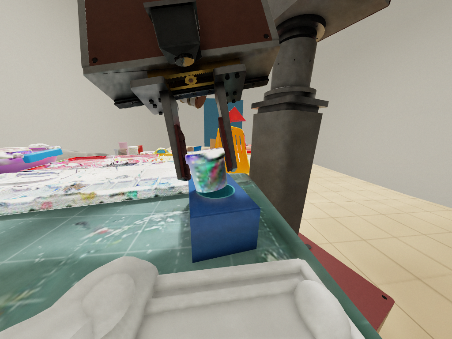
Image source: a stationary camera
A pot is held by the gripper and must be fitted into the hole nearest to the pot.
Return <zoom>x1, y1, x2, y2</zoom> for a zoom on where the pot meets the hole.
<zoom>170, 110, 270, 210</zoom>
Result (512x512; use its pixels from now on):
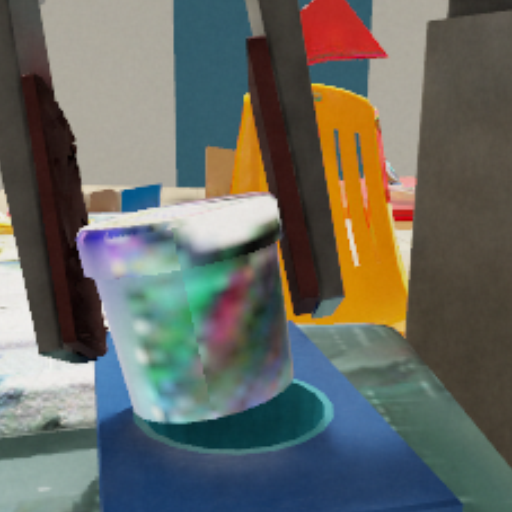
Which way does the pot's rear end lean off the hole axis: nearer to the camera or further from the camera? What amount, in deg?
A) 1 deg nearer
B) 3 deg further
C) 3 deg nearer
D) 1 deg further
B
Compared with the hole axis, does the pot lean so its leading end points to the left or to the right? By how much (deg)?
11 deg right
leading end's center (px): (214, 387)
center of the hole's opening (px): (234, 406)
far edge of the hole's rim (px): (233, 373)
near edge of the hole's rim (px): (235, 449)
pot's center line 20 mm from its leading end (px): (190, 275)
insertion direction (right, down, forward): [-0.02, 0.96, 0.28]
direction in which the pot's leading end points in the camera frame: [0.17, 0.96, 0.24]
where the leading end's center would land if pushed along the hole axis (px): (214, 408)
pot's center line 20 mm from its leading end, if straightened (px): (213, 275)
